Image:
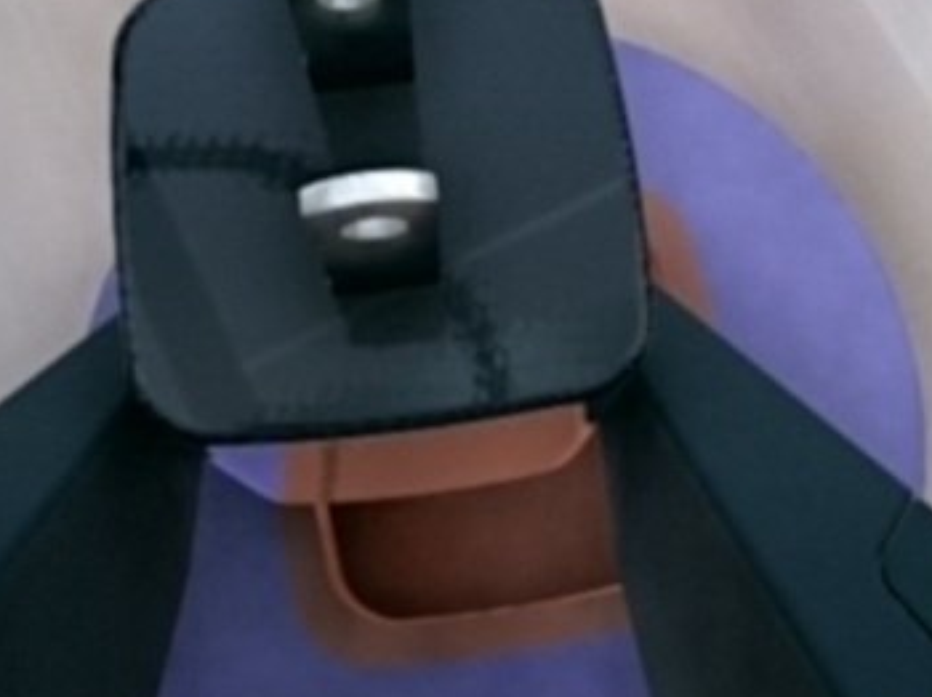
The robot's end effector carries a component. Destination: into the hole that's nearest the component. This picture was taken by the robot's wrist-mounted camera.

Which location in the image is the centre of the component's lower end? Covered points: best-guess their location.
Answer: (400, 318)
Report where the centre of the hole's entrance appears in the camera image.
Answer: (499, 411)
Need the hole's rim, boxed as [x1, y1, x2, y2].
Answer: [281, 201, 731, 641]
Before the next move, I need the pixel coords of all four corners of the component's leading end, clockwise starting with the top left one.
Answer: (210, 174), (553, 136), (604, 472), (233, 517)
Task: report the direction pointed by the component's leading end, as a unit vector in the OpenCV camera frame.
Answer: [0.00, 0.29, 0.96]
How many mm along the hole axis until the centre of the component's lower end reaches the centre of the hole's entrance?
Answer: Hard to tell from nearly end-on: roughly 2 to 15 mm. A side view would settle it.
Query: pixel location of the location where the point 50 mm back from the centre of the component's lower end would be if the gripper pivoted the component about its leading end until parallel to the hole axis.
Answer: (362, 119)
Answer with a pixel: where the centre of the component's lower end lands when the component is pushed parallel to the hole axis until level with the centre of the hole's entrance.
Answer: (402, 329)
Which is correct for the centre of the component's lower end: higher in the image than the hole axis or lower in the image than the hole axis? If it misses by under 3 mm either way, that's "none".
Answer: higher
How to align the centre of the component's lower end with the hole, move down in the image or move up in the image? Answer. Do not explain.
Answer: down
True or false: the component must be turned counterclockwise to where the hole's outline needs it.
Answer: True
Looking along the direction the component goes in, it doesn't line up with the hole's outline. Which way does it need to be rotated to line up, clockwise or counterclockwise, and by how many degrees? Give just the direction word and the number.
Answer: counterclockwise 2.5
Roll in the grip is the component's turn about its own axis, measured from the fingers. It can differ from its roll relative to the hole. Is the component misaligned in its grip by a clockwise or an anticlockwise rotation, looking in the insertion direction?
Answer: Anticlockwise
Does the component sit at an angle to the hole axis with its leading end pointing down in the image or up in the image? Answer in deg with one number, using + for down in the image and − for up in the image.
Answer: 1.4
